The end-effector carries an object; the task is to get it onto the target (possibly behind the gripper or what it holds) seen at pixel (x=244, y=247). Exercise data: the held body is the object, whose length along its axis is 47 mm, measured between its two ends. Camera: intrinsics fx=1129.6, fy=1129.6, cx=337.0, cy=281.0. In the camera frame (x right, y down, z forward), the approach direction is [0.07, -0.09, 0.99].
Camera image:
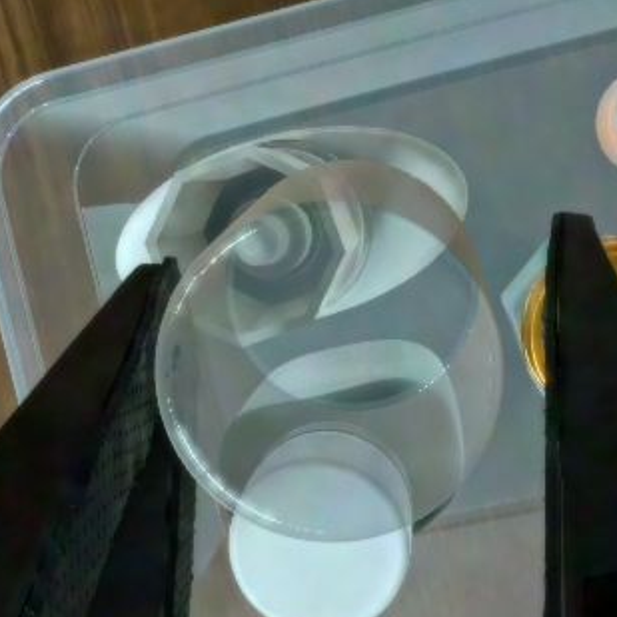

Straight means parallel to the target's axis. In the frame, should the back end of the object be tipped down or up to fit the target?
up
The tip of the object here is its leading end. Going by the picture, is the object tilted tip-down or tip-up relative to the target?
tip-up
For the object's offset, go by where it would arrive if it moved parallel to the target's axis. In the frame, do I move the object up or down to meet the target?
up
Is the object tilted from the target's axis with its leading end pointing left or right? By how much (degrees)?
Left, 0.6°
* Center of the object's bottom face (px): (351, 287)
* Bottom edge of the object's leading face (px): (351, 410)
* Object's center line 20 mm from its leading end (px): (343, 318)
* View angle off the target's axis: 9.3°
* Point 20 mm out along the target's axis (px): (217, 258)
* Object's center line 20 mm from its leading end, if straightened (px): (341, 305)
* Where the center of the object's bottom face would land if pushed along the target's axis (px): (353, 283)
